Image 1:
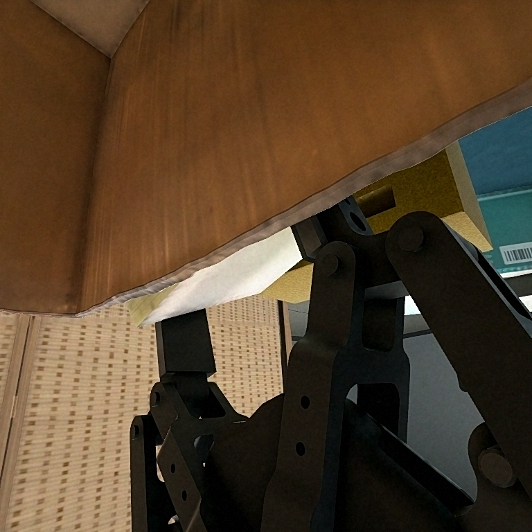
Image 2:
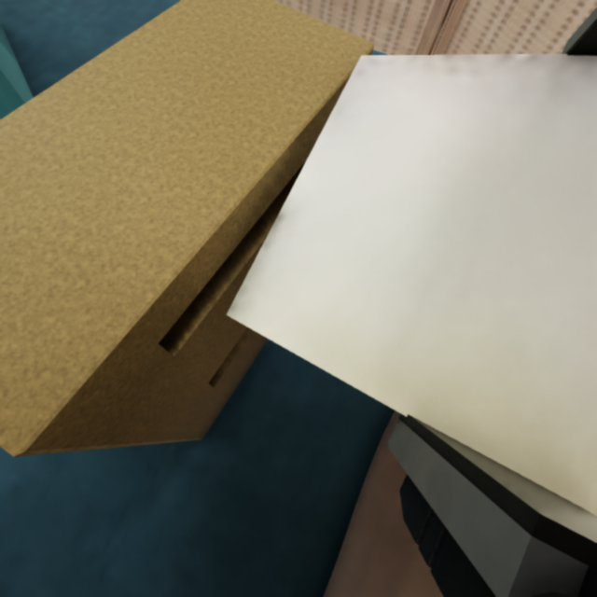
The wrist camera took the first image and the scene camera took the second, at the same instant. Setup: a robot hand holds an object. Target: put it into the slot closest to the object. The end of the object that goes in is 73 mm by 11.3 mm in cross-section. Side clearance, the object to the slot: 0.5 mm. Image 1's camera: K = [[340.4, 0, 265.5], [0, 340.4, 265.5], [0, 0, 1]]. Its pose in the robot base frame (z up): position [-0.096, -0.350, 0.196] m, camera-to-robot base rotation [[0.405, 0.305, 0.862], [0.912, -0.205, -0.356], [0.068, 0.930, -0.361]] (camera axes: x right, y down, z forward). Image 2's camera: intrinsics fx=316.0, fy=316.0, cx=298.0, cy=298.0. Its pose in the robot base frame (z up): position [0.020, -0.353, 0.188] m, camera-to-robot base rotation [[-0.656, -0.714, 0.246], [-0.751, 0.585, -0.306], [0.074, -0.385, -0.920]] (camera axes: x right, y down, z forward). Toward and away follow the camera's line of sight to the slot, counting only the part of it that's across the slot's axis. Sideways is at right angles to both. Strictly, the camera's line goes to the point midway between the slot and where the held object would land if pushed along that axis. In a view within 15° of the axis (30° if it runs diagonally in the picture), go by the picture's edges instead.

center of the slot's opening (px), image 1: (324, 224)
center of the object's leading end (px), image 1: (299, 247)
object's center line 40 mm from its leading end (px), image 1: (250, 252)
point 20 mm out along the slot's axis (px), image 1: (300, 211)
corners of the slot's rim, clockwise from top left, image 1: (269, 237), (390, 182), (396, 206), (271, 256)
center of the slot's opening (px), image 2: (256, 237)
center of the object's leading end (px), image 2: (304, 192)
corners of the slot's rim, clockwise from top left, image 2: (323, 138), (318, 169), (174, 356), (158, 343)
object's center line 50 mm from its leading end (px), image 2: (534, 249)
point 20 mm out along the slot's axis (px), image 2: (320, 272)
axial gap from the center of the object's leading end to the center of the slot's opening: 7 mm
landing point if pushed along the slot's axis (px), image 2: (279, 179)
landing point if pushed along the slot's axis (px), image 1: (307, 251)

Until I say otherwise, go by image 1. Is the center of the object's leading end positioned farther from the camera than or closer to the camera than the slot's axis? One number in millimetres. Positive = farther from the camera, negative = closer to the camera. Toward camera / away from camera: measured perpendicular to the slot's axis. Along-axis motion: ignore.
1

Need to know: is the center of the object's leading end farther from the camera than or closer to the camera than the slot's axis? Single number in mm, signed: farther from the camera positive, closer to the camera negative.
1

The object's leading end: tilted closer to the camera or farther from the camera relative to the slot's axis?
farther

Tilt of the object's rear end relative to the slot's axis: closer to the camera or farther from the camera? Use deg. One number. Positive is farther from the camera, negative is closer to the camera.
-15

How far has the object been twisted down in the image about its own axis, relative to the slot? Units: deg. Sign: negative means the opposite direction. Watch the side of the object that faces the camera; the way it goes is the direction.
-18

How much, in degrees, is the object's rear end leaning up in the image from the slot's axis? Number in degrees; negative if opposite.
-13

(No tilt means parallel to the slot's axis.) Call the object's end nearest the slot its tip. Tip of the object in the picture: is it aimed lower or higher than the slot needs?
higher

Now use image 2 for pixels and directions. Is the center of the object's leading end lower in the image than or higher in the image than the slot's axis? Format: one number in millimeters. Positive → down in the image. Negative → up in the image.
-16

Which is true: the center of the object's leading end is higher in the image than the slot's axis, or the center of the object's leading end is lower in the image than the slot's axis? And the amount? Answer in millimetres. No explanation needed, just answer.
higher, 16 mm
